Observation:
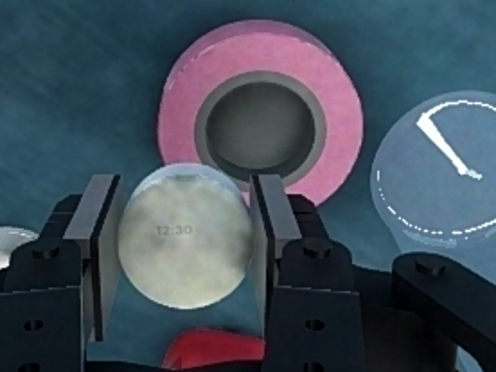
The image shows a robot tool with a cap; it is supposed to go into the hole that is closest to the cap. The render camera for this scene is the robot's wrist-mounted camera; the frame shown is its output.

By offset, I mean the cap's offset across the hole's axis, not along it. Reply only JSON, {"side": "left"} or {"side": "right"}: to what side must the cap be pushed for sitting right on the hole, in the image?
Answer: {"side": "right"}
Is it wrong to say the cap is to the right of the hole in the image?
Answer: Yes
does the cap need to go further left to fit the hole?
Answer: no
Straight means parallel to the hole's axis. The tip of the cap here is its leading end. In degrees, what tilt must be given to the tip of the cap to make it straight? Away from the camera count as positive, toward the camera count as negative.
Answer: -15.9°
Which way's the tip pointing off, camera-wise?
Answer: Away from the camera.
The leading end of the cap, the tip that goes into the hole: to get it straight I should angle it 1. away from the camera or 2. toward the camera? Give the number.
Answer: 2
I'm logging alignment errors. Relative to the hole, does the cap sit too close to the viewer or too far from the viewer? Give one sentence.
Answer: It sits too far from the viewer.
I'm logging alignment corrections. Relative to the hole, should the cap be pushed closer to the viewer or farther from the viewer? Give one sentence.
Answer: It should be pushed closer to the viewer.
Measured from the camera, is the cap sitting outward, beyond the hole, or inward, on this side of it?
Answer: Outward
